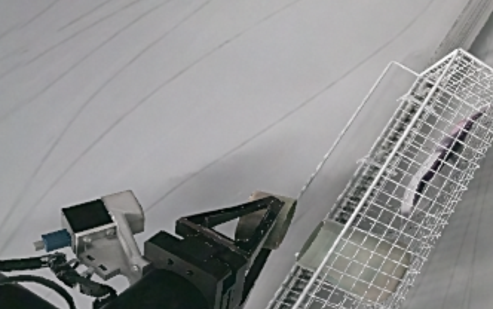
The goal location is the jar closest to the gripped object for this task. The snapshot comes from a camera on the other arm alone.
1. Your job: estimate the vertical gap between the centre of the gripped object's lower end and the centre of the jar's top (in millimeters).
24.6
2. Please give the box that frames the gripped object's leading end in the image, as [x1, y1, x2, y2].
[275, 198, 297, 250]
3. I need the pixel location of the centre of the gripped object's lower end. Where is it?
(286, 223)
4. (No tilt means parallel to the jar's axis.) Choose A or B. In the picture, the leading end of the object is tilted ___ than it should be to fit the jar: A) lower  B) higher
B
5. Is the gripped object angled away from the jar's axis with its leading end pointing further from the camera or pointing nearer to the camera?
Nearer
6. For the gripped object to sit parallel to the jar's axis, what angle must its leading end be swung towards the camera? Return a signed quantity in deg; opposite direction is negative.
-11.4
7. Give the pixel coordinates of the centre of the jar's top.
(310, 240)
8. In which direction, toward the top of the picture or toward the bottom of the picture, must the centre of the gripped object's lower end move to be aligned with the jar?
Down
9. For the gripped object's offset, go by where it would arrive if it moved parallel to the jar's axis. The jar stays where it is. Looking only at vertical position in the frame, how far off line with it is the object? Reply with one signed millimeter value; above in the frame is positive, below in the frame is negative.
+5.4 mm
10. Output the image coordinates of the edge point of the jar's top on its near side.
(312, 241)
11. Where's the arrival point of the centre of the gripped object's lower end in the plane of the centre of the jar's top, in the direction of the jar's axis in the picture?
(312, 234)
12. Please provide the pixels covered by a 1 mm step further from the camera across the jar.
0.1
